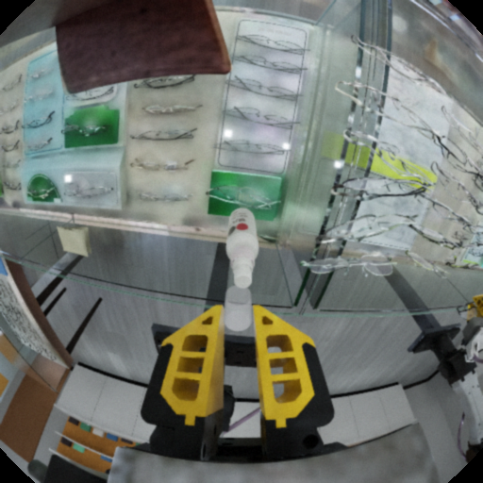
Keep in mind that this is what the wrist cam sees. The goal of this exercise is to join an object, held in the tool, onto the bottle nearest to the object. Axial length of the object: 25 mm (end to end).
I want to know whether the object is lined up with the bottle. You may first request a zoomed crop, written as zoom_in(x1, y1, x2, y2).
zoom_in(180, 250, 280, 350)
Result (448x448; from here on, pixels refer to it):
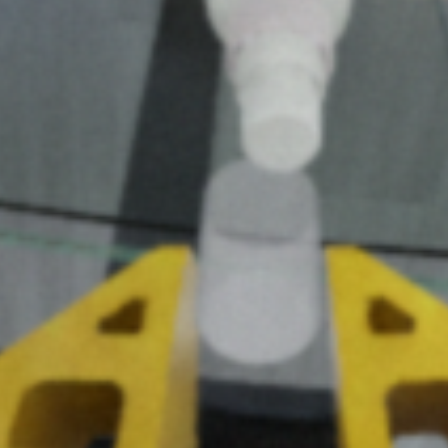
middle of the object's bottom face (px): (260, 204)
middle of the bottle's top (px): (280, 144)
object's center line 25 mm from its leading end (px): (257, 324)
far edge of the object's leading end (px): (260, 248)
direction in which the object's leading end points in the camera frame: [0.01, -0.38, 0.92]
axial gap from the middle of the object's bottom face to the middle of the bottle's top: 15.8 mm
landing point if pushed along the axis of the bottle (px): (263, 135)
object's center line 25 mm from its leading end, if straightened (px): (256, 338)
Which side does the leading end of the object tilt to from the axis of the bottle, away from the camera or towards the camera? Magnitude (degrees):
away, 6°
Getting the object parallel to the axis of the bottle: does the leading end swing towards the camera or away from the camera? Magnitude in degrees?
towards, 6°
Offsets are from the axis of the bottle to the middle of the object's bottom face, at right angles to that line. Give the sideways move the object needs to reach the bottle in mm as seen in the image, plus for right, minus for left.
+2.7 mm
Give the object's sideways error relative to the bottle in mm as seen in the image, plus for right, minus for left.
-2.7 mm
